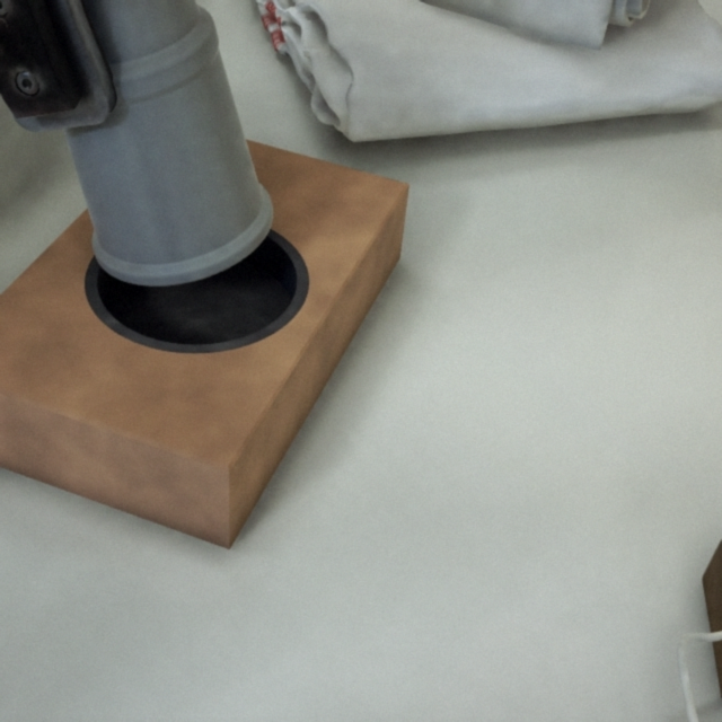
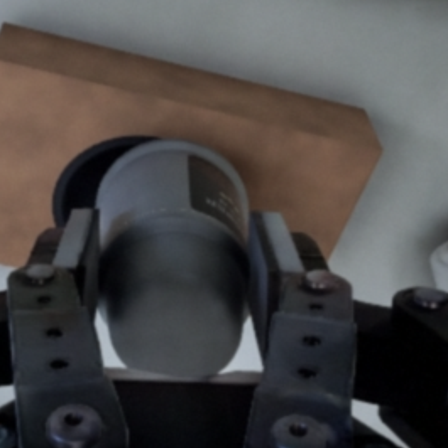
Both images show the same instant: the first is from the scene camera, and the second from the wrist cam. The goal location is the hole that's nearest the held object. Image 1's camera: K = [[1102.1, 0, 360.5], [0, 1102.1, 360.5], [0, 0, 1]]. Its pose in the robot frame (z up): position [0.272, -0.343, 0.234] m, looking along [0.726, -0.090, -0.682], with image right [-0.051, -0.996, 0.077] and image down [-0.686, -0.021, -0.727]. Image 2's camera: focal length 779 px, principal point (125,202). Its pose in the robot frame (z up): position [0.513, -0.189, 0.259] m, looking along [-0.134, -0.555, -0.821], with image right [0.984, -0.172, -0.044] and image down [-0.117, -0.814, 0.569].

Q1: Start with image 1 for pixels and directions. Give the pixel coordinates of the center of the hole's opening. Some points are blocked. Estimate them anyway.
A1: (198,277)

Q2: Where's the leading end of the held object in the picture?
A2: (185,231)

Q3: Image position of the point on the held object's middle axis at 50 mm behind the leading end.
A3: (127,44)

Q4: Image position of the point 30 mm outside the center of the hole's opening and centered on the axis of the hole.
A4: (195,174)

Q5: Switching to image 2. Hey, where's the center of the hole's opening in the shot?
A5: (139,211)

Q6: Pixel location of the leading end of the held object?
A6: (171,209)

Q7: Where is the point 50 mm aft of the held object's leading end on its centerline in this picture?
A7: (173,287)

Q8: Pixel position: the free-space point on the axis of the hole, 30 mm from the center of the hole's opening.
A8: (136,273)

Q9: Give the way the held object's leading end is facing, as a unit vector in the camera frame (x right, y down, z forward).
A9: [0.04, -0.37, 0.93]

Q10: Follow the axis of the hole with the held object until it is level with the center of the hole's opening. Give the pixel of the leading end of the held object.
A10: (171,197)

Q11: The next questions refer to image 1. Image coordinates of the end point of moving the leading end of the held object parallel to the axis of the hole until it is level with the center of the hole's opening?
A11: (185,251)

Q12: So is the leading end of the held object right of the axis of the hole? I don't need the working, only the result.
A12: no

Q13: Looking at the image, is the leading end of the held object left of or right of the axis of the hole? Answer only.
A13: left

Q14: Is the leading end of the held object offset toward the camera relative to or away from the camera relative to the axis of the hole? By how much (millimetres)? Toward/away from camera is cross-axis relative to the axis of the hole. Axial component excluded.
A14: away, 11 mm

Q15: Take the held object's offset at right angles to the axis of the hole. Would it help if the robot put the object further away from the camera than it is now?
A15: No

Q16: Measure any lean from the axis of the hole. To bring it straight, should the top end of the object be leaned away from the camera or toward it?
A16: Lean it 3 degrees toward the camera.

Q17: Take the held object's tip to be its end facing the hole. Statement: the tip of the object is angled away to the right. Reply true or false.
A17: true

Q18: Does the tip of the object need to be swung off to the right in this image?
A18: No.

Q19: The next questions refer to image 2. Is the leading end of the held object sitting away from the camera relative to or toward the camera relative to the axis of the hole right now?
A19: toward

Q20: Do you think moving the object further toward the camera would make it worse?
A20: Yes
